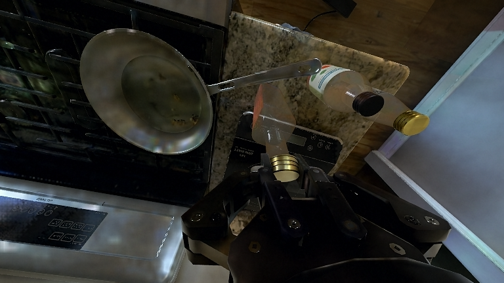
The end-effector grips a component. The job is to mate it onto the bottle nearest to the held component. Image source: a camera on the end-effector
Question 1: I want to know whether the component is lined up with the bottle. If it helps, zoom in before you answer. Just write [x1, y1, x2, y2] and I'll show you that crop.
[250, 100, 350, 200]
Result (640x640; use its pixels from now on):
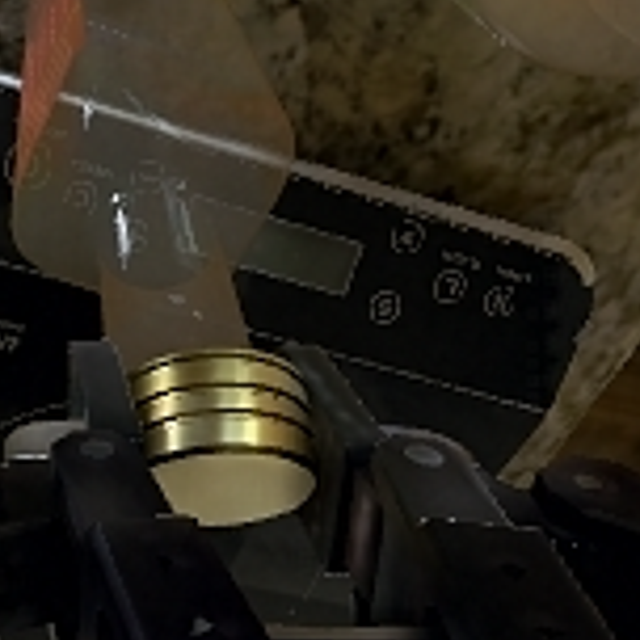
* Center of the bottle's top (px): (180, 375)
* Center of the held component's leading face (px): (206, 395)
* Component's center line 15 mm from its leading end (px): (217, 482)
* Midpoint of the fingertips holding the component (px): (189, 394)
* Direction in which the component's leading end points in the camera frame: [0.01, -0.82, 0.58]
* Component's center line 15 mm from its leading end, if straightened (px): (219, 461)
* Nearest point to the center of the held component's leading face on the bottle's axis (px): (184, 397)
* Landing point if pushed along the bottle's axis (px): (201, 372)

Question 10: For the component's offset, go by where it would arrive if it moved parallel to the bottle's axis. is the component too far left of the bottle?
no

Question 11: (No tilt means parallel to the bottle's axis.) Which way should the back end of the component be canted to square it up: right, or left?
It should be canted right.

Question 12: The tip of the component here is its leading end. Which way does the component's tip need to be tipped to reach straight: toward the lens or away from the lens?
Away from the lens, by 21°.

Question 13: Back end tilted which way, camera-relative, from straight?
Away from the camera.
